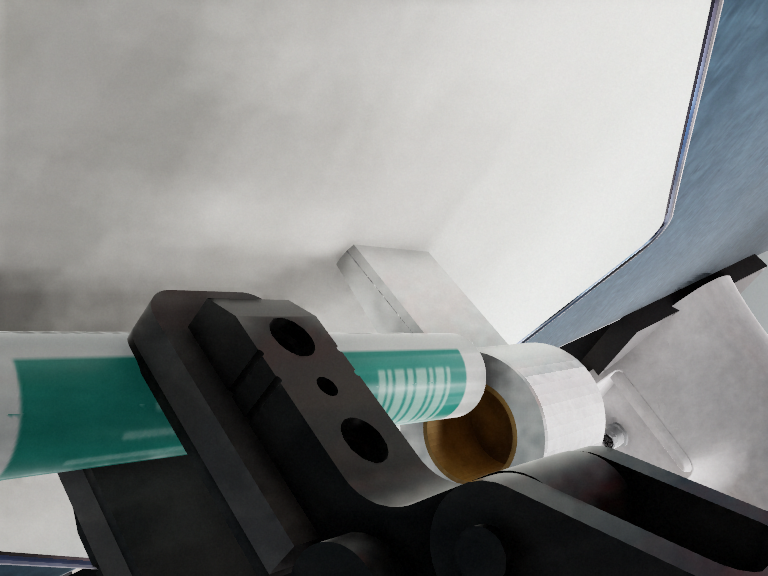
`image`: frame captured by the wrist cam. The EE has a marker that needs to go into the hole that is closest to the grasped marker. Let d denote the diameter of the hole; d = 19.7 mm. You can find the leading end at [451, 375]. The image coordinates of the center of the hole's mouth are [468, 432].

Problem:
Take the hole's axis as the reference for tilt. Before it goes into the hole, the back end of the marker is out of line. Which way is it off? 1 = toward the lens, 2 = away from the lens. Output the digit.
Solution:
2
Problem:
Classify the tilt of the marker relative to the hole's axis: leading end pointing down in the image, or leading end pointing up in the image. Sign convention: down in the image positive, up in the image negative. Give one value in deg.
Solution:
3
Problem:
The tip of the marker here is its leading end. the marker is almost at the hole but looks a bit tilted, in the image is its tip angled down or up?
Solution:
its tip is angled down.
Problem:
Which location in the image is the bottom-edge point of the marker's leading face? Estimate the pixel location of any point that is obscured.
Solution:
[458, 417]
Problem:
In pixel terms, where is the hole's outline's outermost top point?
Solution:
[458, 384]
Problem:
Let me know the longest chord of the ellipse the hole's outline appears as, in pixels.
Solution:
99 px
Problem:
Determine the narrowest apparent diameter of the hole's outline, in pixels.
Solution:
84 px
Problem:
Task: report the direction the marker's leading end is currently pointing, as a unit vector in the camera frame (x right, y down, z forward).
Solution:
[0.62, 0.05, 0.79]
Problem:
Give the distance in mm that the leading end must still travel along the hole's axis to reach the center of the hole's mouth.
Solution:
3.4 mm
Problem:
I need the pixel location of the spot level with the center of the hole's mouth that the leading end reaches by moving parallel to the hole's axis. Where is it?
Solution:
[459, 373]
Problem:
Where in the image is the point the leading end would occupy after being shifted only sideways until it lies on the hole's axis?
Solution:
[460, 434]
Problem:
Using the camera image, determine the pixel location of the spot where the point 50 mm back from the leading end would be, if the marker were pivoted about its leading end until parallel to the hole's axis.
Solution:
[287, 398]
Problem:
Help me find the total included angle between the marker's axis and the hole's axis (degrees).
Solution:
4 deg
